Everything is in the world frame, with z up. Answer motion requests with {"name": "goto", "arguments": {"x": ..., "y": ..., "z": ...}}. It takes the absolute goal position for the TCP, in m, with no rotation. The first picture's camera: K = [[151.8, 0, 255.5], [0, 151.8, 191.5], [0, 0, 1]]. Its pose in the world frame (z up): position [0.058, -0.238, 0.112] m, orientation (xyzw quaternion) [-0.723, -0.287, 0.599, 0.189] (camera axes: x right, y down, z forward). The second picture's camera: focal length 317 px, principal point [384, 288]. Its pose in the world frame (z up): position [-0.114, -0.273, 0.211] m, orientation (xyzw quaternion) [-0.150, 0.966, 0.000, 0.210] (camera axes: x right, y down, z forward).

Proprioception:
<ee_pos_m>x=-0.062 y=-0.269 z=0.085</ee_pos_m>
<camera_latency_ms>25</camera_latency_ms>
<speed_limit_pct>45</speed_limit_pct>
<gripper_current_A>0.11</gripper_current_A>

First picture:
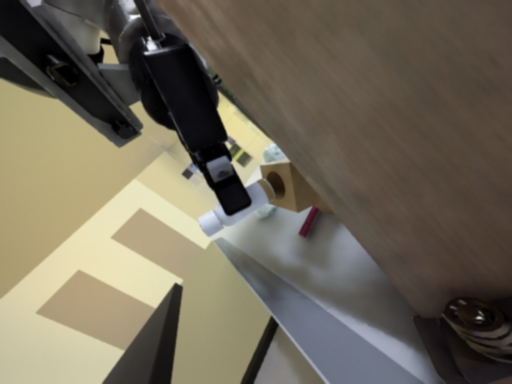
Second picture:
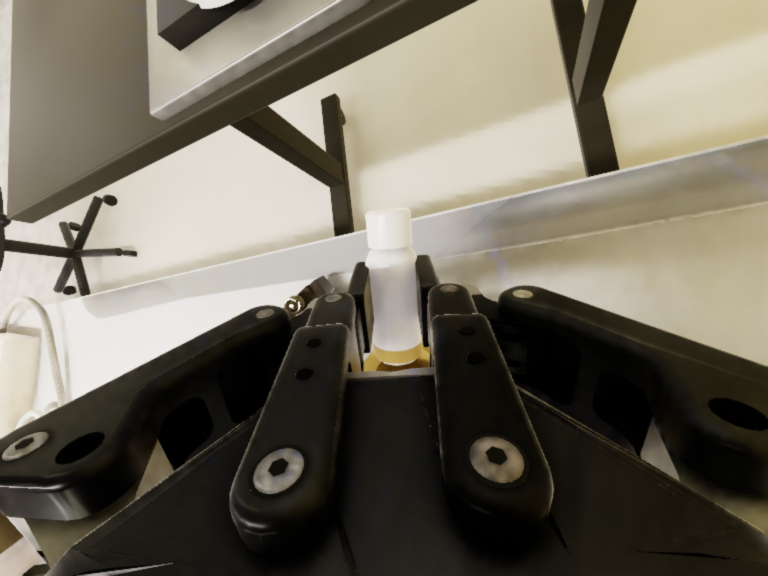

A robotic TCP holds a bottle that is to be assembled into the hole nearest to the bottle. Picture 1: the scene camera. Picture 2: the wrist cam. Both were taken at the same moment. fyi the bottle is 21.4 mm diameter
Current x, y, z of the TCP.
x=-0.062 y=-0.269 z=0.085
